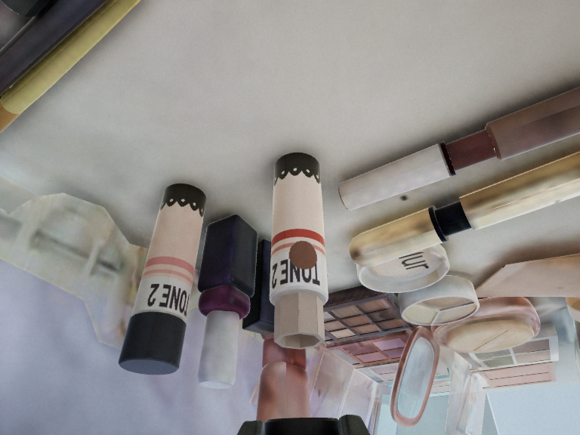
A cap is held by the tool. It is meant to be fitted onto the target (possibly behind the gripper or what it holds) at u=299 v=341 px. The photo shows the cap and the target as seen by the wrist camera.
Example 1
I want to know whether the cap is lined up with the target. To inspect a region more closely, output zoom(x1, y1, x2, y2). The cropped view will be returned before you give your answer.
zoom(210, 275, 370, 435)
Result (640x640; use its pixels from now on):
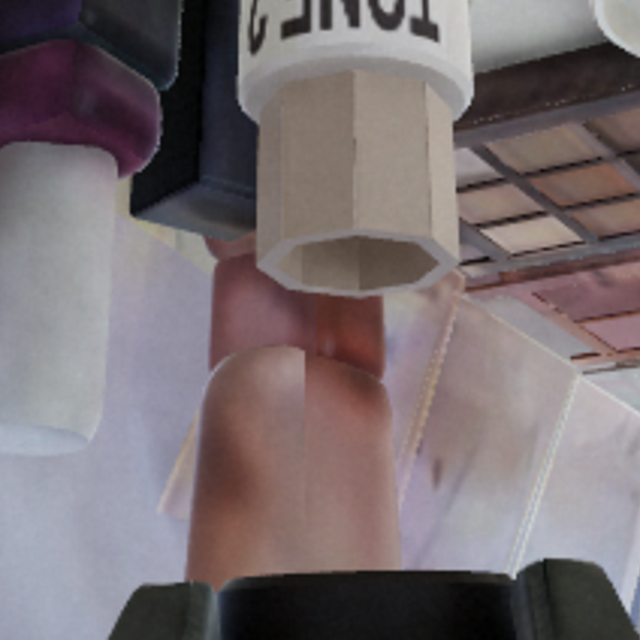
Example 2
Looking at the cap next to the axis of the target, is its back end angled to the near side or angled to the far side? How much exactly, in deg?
Far side, 6 degrees
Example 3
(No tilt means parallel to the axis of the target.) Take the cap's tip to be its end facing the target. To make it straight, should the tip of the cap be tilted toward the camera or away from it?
The tip should be tilted 6° away from the camera.
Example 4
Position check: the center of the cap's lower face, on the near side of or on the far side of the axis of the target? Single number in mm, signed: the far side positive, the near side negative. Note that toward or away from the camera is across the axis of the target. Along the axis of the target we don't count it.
-3
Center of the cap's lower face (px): (367, 578)
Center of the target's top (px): (357, 264)
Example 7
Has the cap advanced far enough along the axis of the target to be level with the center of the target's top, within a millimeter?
No
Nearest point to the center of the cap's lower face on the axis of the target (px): (362, 586)
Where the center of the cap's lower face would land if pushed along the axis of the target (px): (362, 250)
